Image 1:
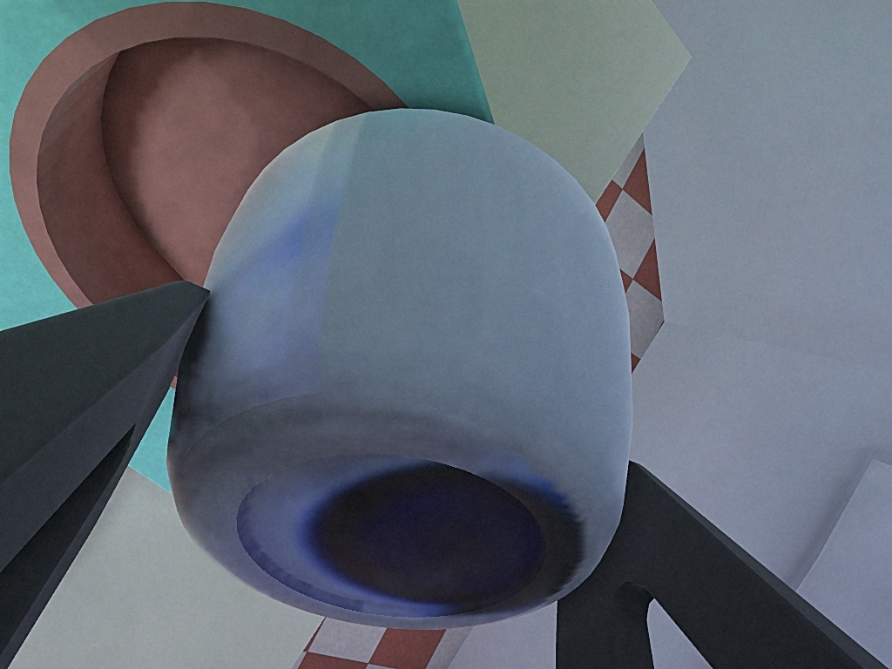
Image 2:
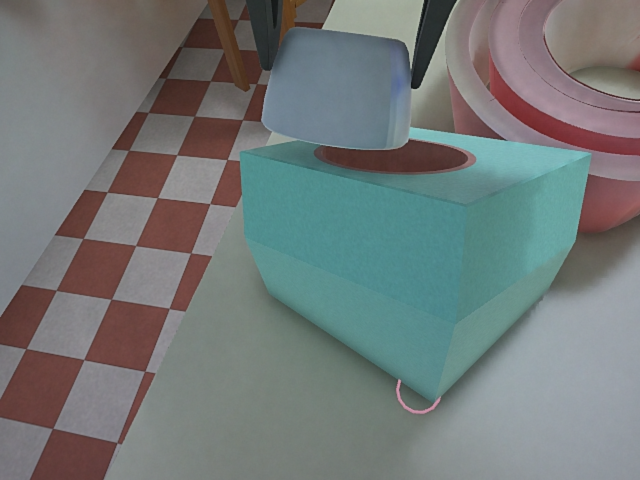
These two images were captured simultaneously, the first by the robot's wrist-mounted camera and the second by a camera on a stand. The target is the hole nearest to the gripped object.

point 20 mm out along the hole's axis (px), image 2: [395, 105]
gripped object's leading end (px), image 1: [414, 323]
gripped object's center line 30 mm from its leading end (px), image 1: [391, 486]
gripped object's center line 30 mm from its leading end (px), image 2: [344, 57]
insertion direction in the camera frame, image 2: [0.00, 0.93, 0.37]

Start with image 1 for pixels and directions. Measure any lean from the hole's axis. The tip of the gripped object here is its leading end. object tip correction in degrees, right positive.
-7

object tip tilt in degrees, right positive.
7
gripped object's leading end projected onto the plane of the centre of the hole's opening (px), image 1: [412, 284]
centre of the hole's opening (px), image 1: [251, 270]
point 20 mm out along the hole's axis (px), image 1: [224, 357]
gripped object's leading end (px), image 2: [335, 132]
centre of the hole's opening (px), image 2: [393, 152]
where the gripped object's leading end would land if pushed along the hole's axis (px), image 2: [334, 156]

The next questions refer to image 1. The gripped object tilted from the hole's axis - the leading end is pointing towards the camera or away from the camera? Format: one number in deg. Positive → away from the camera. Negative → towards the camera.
+1
